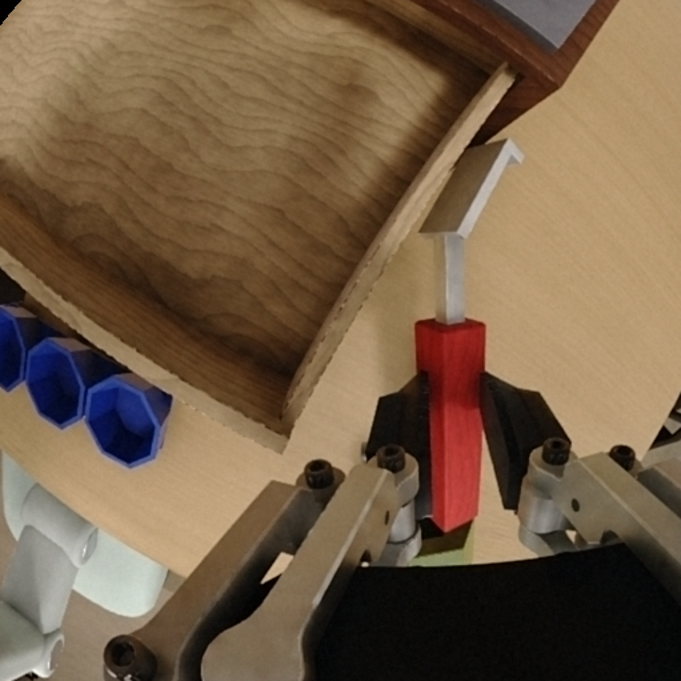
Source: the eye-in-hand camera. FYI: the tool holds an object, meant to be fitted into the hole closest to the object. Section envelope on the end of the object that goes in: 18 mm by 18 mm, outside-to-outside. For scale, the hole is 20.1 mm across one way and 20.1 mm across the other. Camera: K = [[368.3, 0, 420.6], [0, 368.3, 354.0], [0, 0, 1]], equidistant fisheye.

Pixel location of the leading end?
[450, 513]

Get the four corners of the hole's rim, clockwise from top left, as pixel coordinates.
[400, 515], [441, 508], [453, 534], [407, 542]

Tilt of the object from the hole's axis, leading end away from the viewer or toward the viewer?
away

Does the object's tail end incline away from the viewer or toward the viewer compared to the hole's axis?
toward

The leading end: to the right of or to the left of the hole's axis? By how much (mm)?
right, 11 mm

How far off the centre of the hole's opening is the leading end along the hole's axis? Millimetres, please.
12 mm

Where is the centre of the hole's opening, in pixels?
[425, 524]

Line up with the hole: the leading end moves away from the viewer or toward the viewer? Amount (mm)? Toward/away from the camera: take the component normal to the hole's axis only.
away, 8 mm

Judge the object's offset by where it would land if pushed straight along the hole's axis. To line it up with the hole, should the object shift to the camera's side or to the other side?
the other side

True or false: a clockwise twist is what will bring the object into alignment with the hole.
True

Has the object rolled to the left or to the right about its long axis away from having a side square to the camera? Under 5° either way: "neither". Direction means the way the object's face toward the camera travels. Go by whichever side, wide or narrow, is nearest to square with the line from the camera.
right

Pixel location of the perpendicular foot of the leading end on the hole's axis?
[424, 504]

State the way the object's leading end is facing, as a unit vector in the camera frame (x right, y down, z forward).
[0.04, 0.95, 0.32]

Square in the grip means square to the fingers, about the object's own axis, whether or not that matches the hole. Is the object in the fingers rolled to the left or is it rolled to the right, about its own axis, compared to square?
right
